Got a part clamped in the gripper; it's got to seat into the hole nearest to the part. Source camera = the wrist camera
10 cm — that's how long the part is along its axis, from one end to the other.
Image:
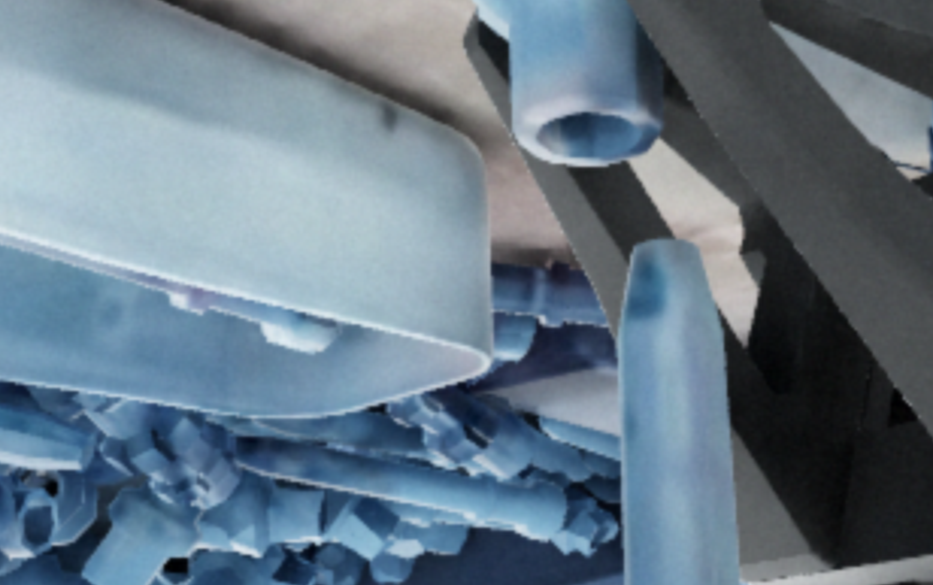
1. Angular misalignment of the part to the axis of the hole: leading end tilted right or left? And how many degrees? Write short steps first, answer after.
Leading end at (665,250)
20 mm back along its center line: (675,447)
If it were straight, that would be at (677,447)
The difference has a component of 1.3 px left
At about 10.54 px/mm, that's 1.3 / 10.54 = 0.1 mm
Its rear end leans asin(0.1 / 20) = 0° that way
Answer: 0 degrees
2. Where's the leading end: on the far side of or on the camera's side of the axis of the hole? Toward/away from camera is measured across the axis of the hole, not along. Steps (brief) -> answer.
Leading end at (665,250), hole at (589,136)
Gap along the axis ≈ 11.7 mm
Pushed straight in, it lands at (659,144)
Its miss has a component of 11.1 px away from the camera
Scale that way ≈ 4.32 px/mm
Offset = 11.1 / 4.32 = 2.6 mm
Answer: far side
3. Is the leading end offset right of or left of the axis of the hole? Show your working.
Leading end at (665,250), hole at (589,136)
Gap along the axis ≈ 11.7 mm
Pushed straight in, it lands at (659,144)
Its miss has a component of 69.5 px right
Scale that way ≈ 9.85 px/mm
Offset = 69.5 / 9.85 = 7.1 mm
Answer: right
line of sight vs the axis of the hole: 64 degrees
